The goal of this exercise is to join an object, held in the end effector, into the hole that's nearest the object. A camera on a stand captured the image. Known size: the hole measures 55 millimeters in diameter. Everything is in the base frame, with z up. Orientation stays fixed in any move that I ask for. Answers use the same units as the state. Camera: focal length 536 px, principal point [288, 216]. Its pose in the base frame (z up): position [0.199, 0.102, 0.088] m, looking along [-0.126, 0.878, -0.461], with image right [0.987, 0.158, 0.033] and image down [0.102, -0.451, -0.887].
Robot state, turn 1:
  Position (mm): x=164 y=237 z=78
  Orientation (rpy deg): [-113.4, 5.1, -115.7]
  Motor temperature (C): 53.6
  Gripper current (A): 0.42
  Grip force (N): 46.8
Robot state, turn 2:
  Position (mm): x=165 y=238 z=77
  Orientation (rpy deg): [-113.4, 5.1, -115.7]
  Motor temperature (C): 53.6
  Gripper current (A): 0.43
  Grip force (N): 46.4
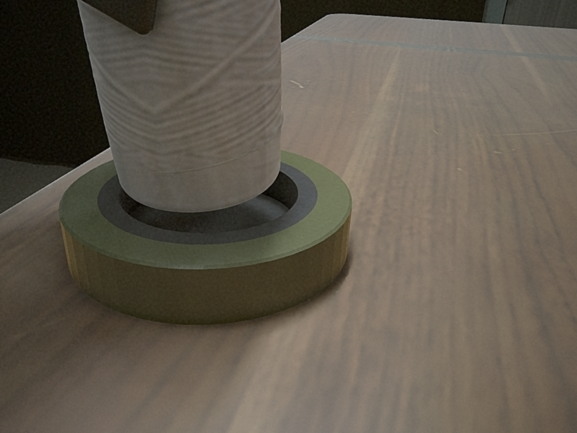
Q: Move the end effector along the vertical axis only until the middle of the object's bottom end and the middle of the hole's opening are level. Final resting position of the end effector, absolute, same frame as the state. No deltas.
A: x=165 y=238 z=73
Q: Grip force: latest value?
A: 46.4 N
